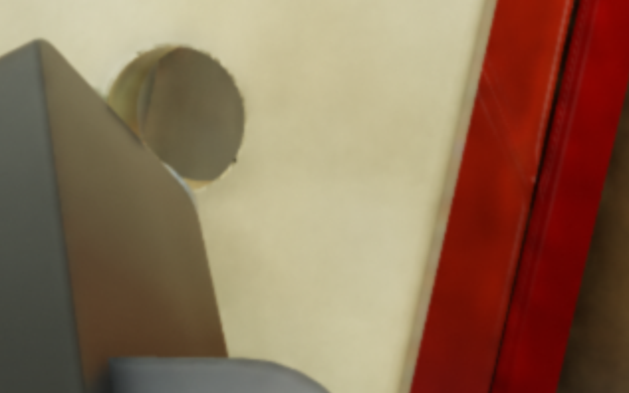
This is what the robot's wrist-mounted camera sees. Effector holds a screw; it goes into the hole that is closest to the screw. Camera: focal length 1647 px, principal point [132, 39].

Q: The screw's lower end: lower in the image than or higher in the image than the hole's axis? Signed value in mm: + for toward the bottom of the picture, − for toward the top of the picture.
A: 8.0
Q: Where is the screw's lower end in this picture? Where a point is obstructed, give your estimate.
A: [163, 210]
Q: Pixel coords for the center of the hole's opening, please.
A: [173, 119]
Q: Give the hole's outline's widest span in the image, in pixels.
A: 147
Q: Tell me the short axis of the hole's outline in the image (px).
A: 139
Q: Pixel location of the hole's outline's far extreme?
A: [107, 141]
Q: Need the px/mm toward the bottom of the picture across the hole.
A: 10.2
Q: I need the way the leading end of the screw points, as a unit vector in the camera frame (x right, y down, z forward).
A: [0.33, 0.03, 0.94]
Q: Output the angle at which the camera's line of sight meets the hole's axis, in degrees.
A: 18
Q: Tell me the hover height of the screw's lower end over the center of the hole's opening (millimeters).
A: 7.7
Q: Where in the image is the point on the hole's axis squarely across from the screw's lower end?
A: [148, 125]
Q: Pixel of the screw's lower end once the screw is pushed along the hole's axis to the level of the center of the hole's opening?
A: [187, 200]
